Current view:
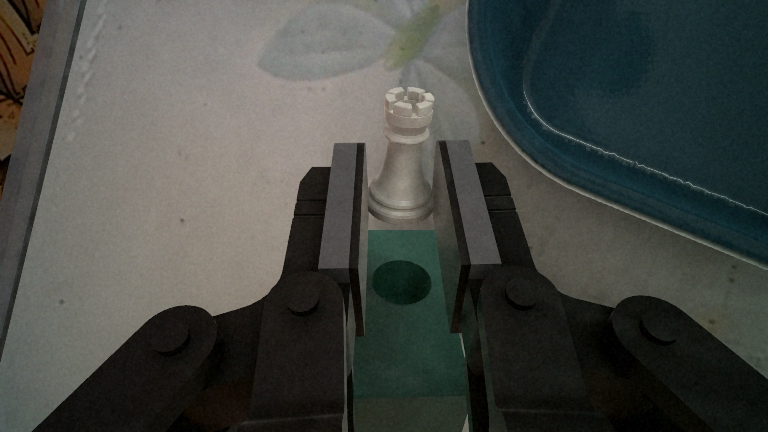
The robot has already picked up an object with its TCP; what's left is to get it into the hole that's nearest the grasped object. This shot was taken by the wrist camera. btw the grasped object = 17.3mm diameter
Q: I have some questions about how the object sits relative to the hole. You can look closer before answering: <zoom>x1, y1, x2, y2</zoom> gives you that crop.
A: <zoom>180, 42, 570, 432</zoom>
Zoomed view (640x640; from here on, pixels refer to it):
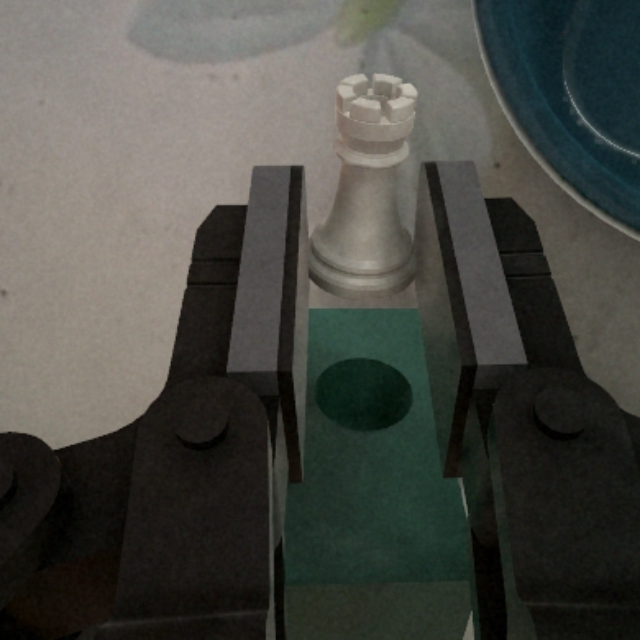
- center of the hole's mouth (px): (363,392)
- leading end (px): (359,267)
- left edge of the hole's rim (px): (314,387)
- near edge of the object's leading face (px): (355,303)
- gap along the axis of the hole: 34.9 mm
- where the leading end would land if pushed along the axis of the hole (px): (346,420)
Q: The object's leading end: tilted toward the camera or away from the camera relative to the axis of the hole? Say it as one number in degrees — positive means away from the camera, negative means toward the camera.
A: 0.5
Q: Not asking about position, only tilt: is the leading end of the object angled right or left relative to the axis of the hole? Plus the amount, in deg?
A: left, 0.8°
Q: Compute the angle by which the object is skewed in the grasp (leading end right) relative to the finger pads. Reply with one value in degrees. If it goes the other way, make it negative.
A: -4.4
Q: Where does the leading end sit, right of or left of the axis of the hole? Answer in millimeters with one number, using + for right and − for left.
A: -2.6
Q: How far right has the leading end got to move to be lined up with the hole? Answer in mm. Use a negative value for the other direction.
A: 2.6
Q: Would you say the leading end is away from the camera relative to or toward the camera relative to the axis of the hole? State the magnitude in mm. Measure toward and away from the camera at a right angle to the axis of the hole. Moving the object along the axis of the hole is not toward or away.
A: toward, 7.3 mm
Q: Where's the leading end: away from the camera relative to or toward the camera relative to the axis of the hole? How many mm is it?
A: toward, 7.3 mm
